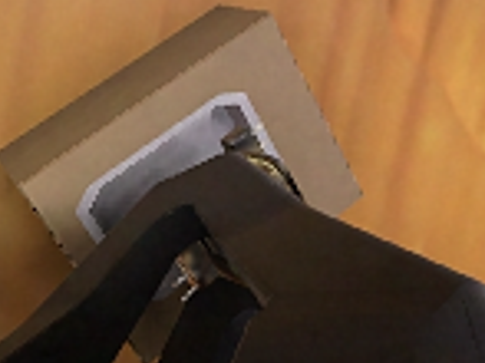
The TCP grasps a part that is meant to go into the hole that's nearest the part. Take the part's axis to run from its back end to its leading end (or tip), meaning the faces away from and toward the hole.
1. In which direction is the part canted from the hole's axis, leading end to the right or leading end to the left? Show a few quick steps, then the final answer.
Leading end at [216, 208]
10 mm back along its center line: [253, 220]
If it were straight, that would be at [245, 228]
The difference has a component of 9.1 px to the right
At about 6.38 px/mm, that's 9.1 / 6.38 = 1.4 mm
Its back end leans asin(1.4 / 10) = 8° that way, so its leading end points to the left
=> left

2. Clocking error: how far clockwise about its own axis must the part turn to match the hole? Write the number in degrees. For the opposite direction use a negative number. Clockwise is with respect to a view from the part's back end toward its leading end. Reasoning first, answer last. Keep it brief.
Across its leading end, its midline runs from [154, 264] to [273, 157]
Matched to the hole, that would run from [154, 263] to [273, 158]
So it's rolled about 1° anticlockwise
=> 1

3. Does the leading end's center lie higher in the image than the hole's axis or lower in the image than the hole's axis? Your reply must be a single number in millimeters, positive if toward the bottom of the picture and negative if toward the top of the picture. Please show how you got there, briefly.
Leading end at [216, 208], hole at [191, 197]
Gap along the axis ≈ 13.8 mm
Pushed straight in, it lands at [183, 185]
Its miss has a component of 13.1 px toward the top of the picture
Scale that way ≈ 5.69 px/mm
Offset = 13.1 / 5.69 = 2.3 mm
=> -2.3

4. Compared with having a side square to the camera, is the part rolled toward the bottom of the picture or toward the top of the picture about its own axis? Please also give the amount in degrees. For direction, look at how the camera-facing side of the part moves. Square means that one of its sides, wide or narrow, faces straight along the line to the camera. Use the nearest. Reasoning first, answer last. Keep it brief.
Across its leading end, its midline runs from [154, 264] to [273, 157]
Square to the camera, that would run from [190, 289] to [242, 129]
So it's rolled about 35° toward the top of the picture
=> up, 35°

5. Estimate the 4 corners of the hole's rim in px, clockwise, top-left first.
[82, 200], [233, 94], [288, 194], [149, 300]

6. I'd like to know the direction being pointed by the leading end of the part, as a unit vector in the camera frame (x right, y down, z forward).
[-0.54, -0.07, 0.84]

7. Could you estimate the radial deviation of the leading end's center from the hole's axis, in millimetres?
2.7 mm
